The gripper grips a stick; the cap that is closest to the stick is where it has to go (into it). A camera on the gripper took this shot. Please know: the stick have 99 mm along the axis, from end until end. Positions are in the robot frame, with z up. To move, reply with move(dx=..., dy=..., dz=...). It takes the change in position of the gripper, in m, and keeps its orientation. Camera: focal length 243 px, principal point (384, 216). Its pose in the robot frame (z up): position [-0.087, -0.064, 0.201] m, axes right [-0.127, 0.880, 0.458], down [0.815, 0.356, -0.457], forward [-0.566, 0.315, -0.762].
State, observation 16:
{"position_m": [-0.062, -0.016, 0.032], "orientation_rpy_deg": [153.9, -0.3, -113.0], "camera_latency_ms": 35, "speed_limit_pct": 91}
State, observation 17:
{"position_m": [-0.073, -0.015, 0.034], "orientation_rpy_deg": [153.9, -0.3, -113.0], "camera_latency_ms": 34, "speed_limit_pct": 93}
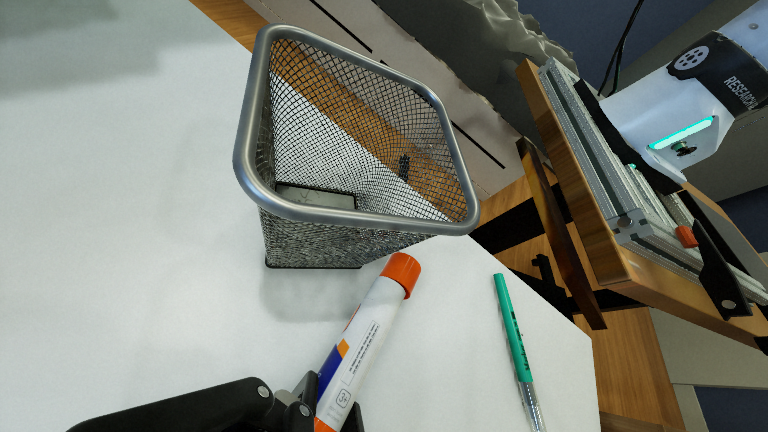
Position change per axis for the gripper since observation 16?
[-0.011, 0.001, 0.002]
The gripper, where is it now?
[-0.073, -0.015, 0.034]
